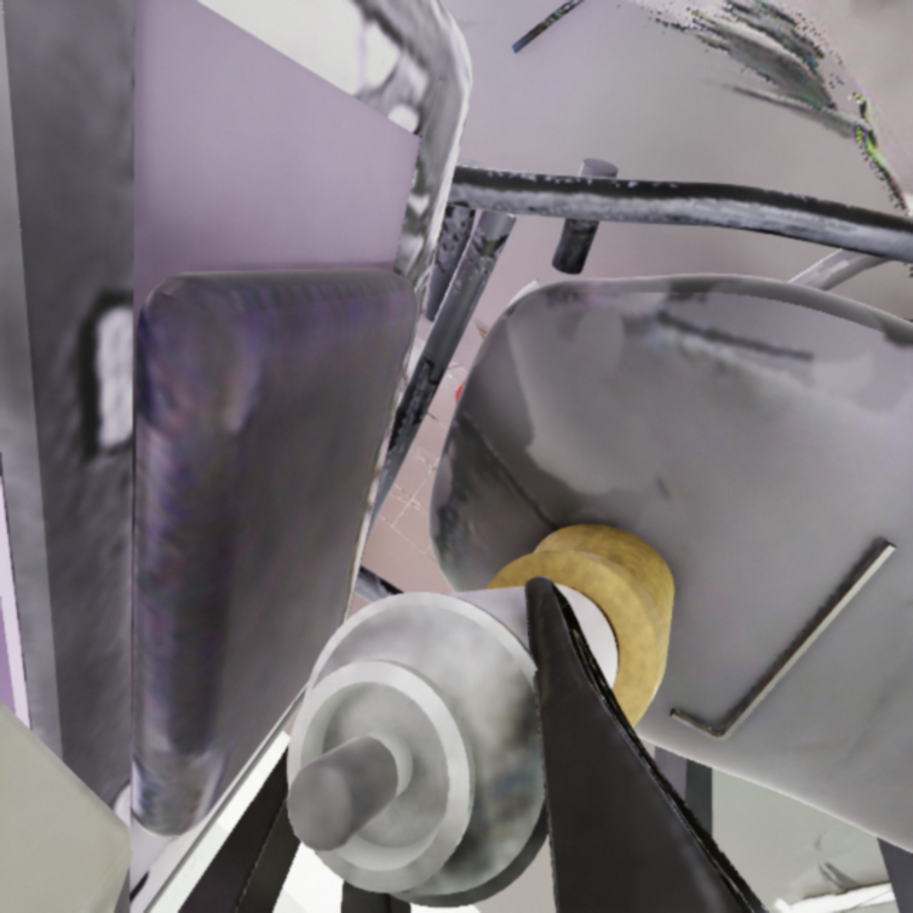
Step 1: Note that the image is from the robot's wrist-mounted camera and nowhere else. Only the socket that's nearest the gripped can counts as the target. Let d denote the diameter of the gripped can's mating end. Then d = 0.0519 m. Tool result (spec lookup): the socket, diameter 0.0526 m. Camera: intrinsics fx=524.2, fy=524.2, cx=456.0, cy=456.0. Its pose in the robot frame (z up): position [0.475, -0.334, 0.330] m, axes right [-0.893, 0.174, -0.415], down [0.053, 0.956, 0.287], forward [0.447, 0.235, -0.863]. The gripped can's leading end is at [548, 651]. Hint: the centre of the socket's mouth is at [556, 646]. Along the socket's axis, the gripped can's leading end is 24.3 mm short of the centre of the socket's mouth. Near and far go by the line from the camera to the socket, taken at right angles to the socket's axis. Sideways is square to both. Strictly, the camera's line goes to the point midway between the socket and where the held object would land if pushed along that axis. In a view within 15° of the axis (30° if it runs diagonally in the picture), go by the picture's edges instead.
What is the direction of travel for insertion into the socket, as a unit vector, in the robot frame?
[0.00, 0.46, -0.89]
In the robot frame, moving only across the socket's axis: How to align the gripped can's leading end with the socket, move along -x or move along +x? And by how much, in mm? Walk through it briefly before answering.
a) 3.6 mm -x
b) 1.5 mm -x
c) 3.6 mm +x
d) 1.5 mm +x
Move toward the bottom of the picture ≈ 0.0 mm, along [-0.49, 0.78, 0.40]
Move to the far side ≈ 4.1 mm, along [0.87, 0.43, 0.22]
x: 0.0 × -0.49 + 4.1 × 0.87 = 3.6 mm
Final answer: c
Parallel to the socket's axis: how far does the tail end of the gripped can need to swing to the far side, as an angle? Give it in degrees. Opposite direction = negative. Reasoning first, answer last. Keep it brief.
If it were straight, the gripped can would be seen about 19° from end-on
It's seen about 14° from end-on
Its tail end leans 19 - 14 = 5° to the near side, so its leading end points to the far side
Final answer: 5
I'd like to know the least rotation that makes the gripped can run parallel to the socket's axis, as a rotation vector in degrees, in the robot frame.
[-1, 5, 3]
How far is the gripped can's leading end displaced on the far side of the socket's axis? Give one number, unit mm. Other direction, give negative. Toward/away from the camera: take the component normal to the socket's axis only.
-4.1
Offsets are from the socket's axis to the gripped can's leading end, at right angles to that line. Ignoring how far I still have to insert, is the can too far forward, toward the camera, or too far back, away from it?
It's too far forward.
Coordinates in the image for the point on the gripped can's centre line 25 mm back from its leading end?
[534, 660]
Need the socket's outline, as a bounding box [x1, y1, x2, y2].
[500, 584, 619, 712]
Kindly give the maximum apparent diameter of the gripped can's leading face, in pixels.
143
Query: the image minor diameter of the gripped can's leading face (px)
128
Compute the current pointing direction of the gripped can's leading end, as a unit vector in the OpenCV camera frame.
[0.36, 0.20, 0.91]
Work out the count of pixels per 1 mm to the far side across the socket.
2.2
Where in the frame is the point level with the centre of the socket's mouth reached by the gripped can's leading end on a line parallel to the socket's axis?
[565, 642]
